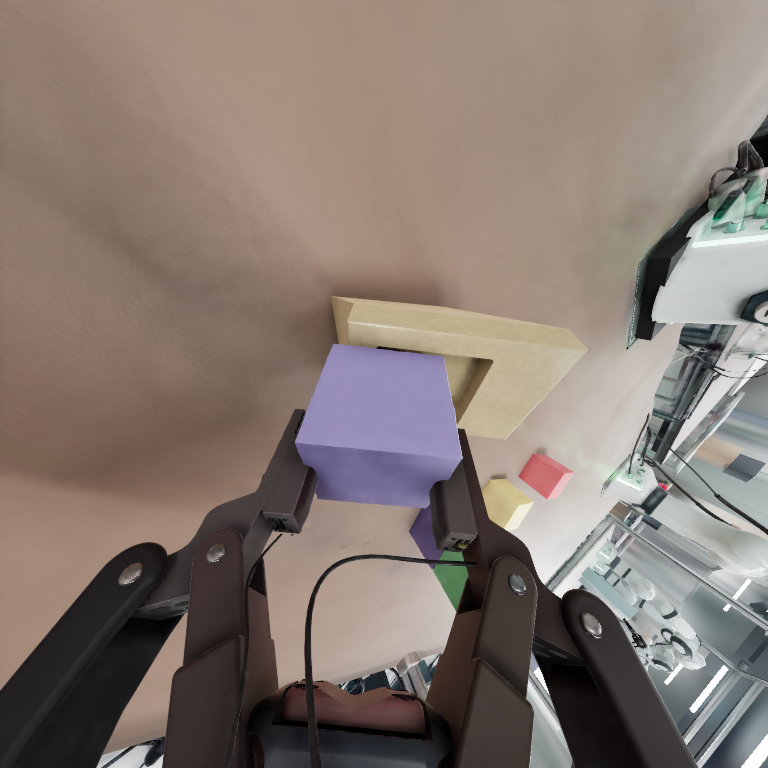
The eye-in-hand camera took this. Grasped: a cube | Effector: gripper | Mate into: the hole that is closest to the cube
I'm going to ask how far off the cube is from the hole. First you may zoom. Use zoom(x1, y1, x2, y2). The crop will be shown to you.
zoom(260, 260, 670, 670)
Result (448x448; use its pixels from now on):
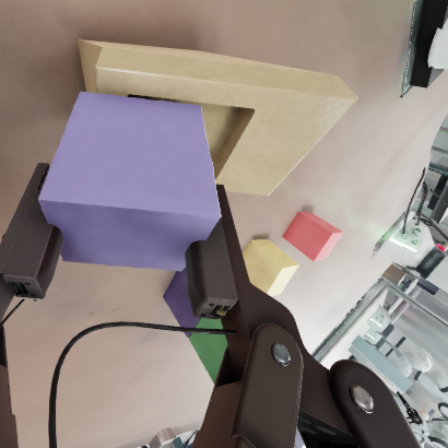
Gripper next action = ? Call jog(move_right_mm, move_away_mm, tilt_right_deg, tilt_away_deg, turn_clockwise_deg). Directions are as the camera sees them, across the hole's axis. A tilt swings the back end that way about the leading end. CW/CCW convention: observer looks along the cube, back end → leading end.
jog(24.4, 6.2, 0, 0, 0)
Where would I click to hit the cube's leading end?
(135, 137)
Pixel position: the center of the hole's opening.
(178, 143)
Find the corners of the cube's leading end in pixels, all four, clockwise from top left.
(79, 89), (202, 104), (177, 173), (86, 162)
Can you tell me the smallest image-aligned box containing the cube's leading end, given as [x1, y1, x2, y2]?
[79, 89, 202, 173]
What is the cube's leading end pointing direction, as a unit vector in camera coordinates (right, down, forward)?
[0.07, -0.71, 0.70]
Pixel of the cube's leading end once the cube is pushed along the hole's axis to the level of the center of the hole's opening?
(136, 135)
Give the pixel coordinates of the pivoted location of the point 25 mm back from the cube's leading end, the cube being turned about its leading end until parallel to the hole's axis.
(132, 173)
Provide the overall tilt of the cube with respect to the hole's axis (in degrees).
0.1
